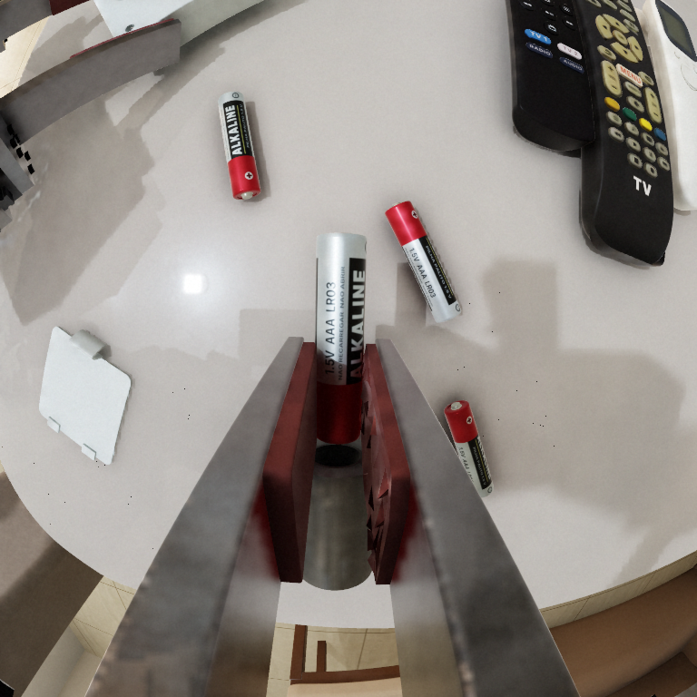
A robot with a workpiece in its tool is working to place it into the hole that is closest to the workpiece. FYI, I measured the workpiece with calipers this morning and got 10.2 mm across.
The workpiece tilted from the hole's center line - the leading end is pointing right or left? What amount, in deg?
0°

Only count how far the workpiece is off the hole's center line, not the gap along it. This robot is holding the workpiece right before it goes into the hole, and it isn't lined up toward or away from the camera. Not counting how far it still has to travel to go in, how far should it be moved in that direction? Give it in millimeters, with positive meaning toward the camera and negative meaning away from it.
+2.2 mm
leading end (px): (337, 439)
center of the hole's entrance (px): (335, 455)
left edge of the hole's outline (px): (311, 454)
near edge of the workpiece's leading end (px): (337, 449)
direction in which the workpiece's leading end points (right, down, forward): [-0.02, 0.98, 0.20]
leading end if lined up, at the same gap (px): (336, 443)
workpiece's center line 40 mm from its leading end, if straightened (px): (342, 256)
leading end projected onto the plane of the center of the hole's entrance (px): (337, 450)
